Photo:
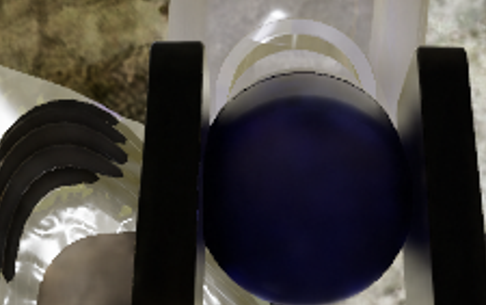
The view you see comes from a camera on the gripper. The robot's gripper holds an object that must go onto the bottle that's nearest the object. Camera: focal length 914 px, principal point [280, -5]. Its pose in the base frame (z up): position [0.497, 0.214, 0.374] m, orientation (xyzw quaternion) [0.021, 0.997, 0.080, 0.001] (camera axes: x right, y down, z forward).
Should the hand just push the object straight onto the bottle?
Yes. It's lined up and straight, so guide it straight on.

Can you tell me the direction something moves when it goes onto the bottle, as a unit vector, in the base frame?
[0.00, 0.00, -1.00]

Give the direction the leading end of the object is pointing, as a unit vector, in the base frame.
[0.00, -0.01, -1.00]

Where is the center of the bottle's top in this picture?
[297, 122]

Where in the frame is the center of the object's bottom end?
[301, 164]

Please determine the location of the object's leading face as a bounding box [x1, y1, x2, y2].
[202, 67, 400, 257]

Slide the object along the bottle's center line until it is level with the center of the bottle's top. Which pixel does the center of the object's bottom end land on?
[298, 124]

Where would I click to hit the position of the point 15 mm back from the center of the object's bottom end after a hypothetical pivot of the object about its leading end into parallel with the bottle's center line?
[304, 201]
